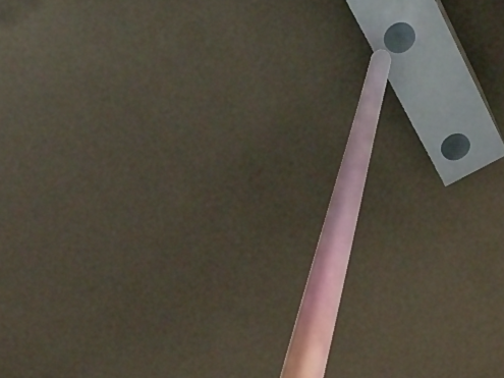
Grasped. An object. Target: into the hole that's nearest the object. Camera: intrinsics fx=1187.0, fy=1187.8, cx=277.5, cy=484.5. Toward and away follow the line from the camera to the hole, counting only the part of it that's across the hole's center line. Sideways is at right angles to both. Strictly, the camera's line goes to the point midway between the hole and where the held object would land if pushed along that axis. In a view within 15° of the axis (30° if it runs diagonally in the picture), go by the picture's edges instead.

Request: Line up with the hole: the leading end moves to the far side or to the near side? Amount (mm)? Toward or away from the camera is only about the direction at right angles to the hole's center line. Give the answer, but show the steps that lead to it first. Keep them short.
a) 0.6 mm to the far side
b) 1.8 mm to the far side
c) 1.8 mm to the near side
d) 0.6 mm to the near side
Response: Leading end at (381, 56), hole at (399, 37)
Gap along the axis ≈ 1.8 mm
Pushed straight in, it lands at (380, 52)
Its miss has a component of 7.2 px to the far side
Scale that way ≈ 3.98 px/mm
Offset = 7.2 / 3.98 = 1.8 mm
Answer: c

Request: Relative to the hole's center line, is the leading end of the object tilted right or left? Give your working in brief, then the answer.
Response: Leading end at (381, 56)
50 mm back along its center line: (354, 167)
If it were straight, that would be at (414, 163)
The difference has a component of 58.7 px left
At about 4.88 px/mm, that's 58.7 / 4.88 = 12.0 mm
Its tail end leans asin(12.0 / 50) = 14° that way, so its leading end points right
Answer: right

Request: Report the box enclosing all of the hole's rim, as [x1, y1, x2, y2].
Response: [383, 22, 415, 53]

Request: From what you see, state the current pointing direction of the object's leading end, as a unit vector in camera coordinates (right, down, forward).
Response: [0.18, -0.71, 0.68]

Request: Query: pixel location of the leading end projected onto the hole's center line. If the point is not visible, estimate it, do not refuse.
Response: (400, 41)
